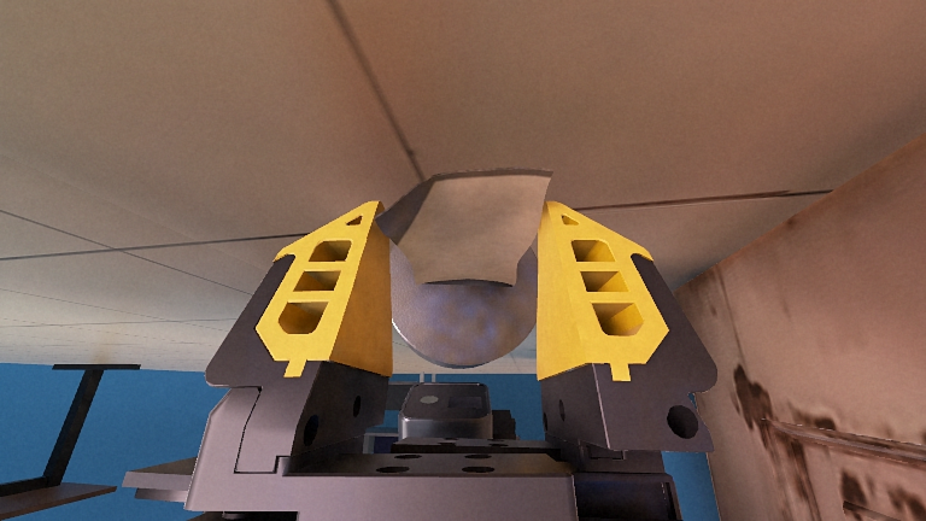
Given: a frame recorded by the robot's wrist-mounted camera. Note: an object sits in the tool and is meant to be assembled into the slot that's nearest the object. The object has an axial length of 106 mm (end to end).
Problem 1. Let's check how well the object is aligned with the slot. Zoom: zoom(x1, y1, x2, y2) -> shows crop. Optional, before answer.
zoom(370, 110, 580, 320)
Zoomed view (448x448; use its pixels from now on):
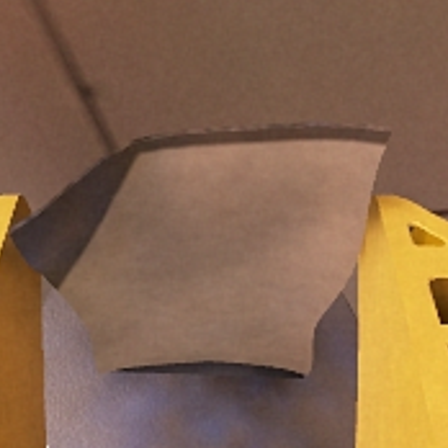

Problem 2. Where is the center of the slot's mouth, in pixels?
[202, 364]

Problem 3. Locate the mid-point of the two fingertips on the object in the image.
[197, 216]

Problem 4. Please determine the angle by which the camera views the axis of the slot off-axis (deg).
18.5

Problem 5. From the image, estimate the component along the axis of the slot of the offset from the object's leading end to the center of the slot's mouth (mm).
4.7

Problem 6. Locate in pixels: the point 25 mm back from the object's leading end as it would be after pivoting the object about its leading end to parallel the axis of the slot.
[213, 336]

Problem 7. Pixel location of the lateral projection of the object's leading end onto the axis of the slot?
[204, 359]

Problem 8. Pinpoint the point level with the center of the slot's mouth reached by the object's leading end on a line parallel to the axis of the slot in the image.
[201, 372]

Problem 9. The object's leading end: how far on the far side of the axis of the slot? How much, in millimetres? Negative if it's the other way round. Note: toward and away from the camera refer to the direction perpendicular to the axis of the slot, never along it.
-2.3

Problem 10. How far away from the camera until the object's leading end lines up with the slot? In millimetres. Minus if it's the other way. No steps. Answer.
+2.3

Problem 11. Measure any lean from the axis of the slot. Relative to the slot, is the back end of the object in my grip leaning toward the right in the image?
No

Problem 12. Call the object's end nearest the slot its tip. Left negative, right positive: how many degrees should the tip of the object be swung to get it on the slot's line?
-4.8°

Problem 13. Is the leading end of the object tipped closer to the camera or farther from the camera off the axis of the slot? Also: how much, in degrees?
2.0 deg farther

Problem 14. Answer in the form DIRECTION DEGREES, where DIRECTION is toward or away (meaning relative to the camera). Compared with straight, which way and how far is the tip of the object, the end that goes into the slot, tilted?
away 2.0
